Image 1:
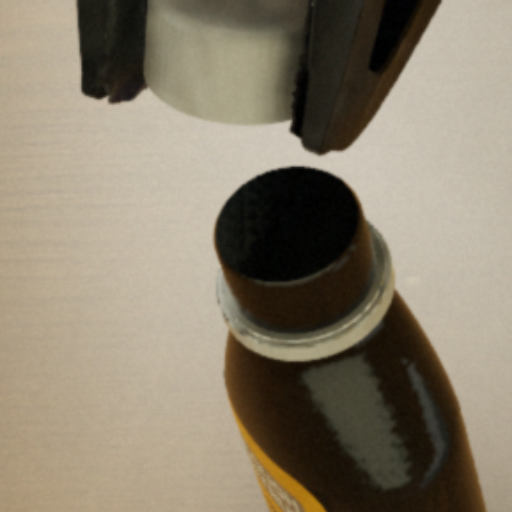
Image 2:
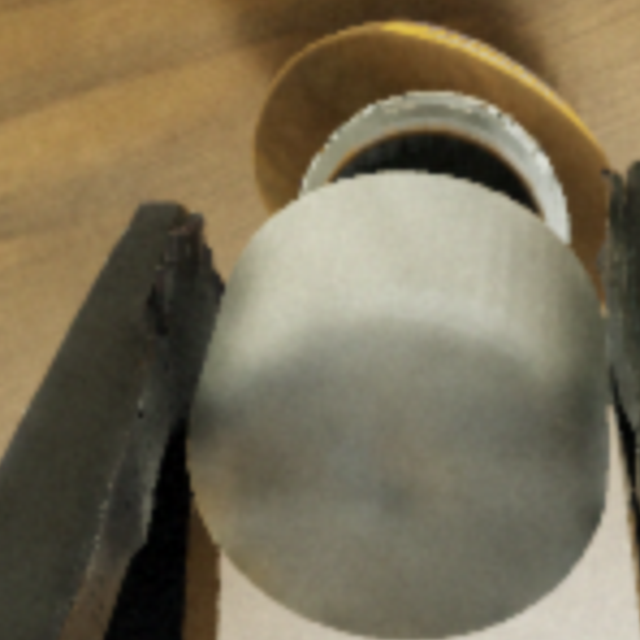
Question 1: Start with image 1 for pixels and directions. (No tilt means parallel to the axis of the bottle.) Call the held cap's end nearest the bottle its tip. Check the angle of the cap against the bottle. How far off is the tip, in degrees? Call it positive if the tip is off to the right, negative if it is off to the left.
-18°
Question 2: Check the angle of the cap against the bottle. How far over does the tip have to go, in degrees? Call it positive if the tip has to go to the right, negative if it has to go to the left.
+18°
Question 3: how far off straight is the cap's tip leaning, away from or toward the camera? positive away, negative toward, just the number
-16°
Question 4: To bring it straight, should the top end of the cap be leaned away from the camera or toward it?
Lean it 16 degrees toward the camera.
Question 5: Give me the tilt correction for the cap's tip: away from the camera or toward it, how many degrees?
Away from the camera, 16°
